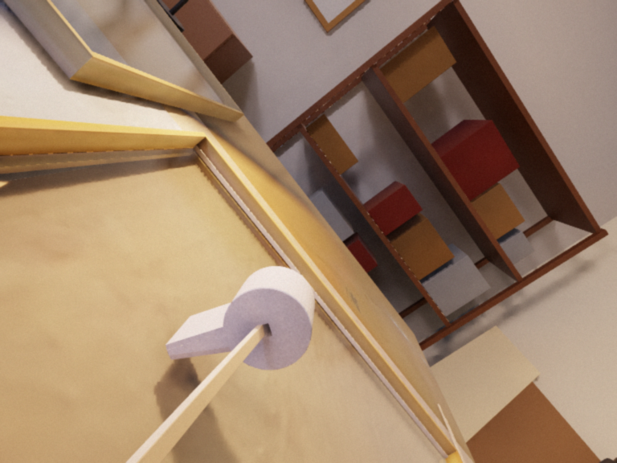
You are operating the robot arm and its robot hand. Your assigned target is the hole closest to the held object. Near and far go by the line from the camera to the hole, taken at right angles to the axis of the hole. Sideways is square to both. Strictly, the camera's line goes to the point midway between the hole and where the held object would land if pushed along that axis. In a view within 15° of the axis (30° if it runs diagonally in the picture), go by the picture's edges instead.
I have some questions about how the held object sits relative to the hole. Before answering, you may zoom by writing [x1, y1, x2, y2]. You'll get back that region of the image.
[210, 290, 310, 390]
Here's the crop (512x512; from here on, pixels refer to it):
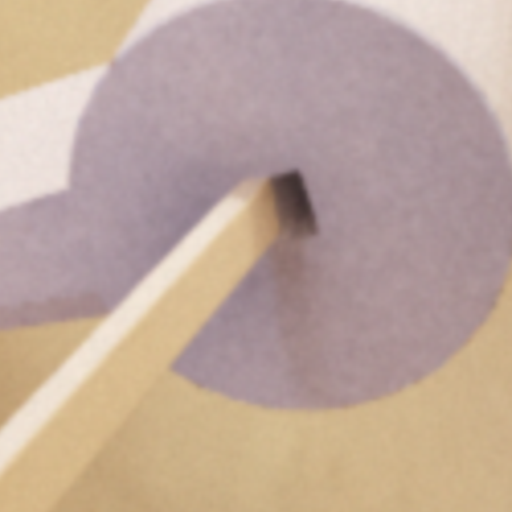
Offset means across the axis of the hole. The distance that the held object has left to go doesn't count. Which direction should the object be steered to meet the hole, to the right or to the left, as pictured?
It should be steered to the right.
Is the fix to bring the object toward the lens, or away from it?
Away from the lens, 1 mm.
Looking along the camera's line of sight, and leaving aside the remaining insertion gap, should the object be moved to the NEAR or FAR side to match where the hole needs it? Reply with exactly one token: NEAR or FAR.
FAR
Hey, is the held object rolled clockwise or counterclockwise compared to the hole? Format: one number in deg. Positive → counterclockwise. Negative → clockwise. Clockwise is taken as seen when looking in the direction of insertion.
-3
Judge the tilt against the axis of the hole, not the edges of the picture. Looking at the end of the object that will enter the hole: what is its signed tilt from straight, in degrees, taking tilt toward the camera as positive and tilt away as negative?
-7°
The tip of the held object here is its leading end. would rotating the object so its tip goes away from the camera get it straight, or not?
no
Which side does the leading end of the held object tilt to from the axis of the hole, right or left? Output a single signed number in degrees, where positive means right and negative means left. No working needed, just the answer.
7
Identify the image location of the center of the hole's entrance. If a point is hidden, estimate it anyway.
(291, 206)
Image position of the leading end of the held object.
(260, 207)
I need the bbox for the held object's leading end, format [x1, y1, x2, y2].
[239, 176, 281, 239]
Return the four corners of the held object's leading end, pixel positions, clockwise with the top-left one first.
(239, 181), (269, 176), (281, 234), (250, 239)
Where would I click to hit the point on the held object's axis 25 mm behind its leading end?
(184, 297)
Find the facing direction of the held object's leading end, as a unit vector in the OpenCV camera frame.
[0.14, -0.05, 0.99]
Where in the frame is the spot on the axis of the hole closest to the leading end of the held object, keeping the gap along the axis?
(283, 228)
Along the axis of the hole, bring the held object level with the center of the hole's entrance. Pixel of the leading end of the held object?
(268, 186)
